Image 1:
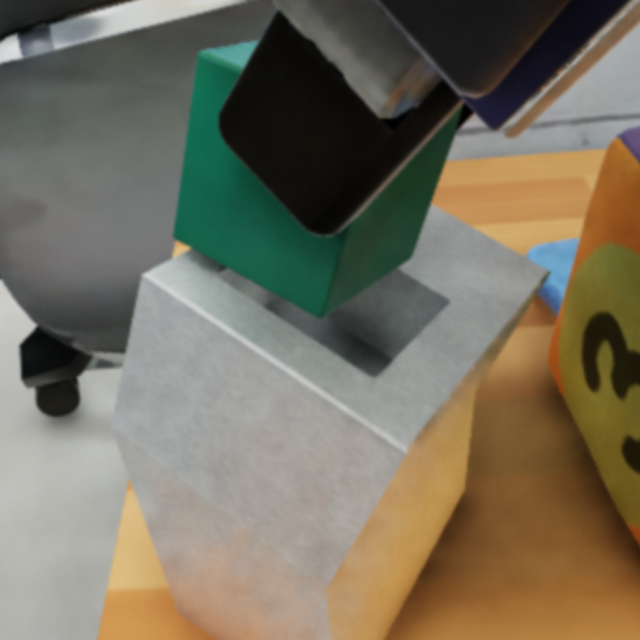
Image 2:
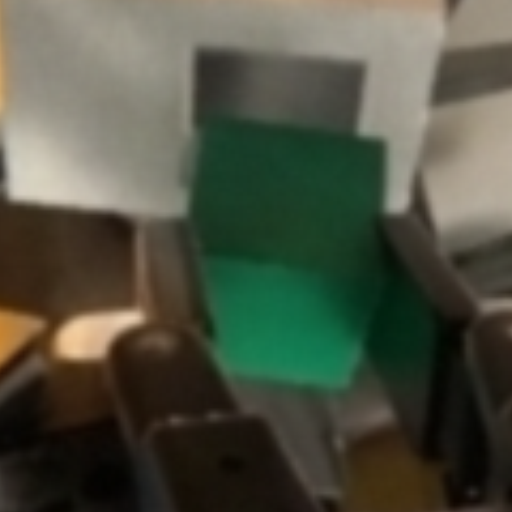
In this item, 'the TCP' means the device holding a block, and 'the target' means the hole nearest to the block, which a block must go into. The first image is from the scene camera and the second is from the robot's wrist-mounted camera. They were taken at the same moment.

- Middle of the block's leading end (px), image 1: [296, 249]
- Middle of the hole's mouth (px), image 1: [339, 288]
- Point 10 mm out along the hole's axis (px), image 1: [360, 239]
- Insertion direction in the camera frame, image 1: [-0.27, 0.72, 0.64]
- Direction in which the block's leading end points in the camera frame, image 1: [-0.19, 0.78, 0.60]
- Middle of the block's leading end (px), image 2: [284, 185]
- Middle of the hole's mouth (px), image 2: [275, 128]
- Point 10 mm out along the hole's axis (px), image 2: [271, 167]
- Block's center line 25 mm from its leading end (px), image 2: [272, 304]
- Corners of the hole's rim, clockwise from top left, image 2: [185, 43], [380, 62], [355, 206], [179, 188]
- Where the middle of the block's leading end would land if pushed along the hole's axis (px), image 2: [285, 170]
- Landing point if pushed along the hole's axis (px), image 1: [289, 267]
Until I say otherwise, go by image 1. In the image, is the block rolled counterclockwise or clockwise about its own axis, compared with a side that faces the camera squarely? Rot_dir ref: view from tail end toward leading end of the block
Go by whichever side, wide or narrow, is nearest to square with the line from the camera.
Clockwise
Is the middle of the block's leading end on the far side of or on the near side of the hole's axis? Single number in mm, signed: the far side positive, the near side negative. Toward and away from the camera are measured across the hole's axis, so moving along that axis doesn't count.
+0.5
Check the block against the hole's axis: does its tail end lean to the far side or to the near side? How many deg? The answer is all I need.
Far side, 3°
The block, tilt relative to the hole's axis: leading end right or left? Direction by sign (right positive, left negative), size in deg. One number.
+6
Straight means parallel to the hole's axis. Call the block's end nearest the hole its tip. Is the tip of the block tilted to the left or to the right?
The tip is tilted to the right.
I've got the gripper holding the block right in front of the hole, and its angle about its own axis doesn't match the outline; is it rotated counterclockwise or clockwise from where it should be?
It's rotated 3° clockwise from where it should be.
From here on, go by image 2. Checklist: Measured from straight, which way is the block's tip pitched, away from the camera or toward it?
The tip is pitched 7° toward the camera.
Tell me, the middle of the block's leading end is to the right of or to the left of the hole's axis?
Right
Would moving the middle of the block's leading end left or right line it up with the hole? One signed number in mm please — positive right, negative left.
-2.3
